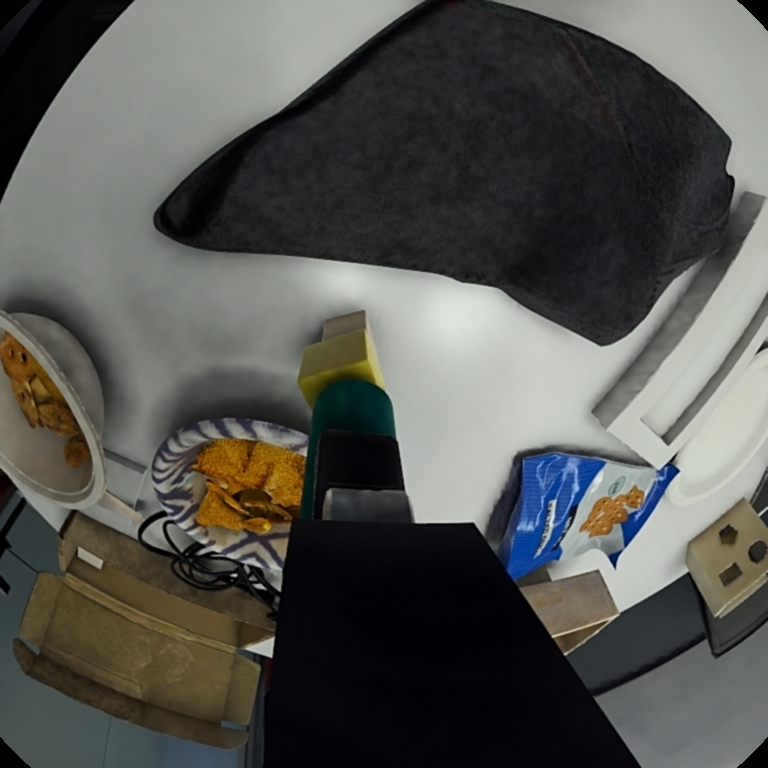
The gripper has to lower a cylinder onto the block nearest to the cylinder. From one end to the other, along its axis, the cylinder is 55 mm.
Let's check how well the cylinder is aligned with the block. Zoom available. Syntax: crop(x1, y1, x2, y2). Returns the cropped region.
crop(240, 310, 460, 530)
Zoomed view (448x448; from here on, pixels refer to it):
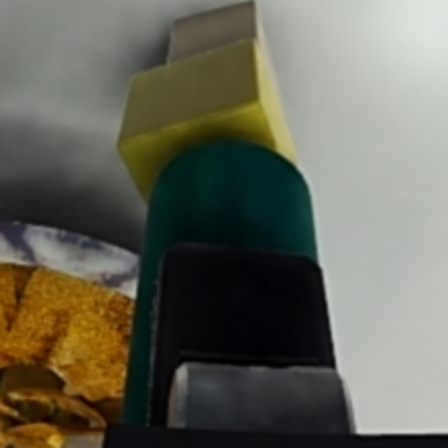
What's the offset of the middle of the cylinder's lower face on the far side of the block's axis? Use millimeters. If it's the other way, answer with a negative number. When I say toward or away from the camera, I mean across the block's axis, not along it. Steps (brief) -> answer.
Leading end at (230, 205), block at (212, 186)
Gap along the axis ≈ 7.0 mm
Pushed straight on, it lands at (230, 184)
Its miss has a component of 2.3 px to the near side
Scale that way ≈ 4.21 px/mm
Offset = 2.3 / 4.21 = 0.5 mm
Answer: -0.5
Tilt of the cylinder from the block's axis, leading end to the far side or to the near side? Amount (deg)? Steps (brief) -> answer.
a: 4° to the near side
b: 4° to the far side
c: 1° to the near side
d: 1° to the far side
Leading end at (230, 205)
10 mm back along its center line: (231, 242)
If it were straight, that would be at (230, 239)
The difference has a component of 2.9 px to the far side
At about 4.39 px/mm, that's 2.9 / 4.39 = 0.7 mm
Its back end leans asin(0.7 / 10) = 4° that way, so its leading end points to the near side
Answer: a
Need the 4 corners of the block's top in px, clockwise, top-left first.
(113, 144), (262, 101), (305, 224), (169, 258)
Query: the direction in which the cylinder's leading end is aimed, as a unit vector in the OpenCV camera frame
[-0.08, -0.59, 0.81]
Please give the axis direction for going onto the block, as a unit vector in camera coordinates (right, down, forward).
[-0.07, -0.53, 0.84]
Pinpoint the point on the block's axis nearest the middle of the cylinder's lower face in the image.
(211, 207)
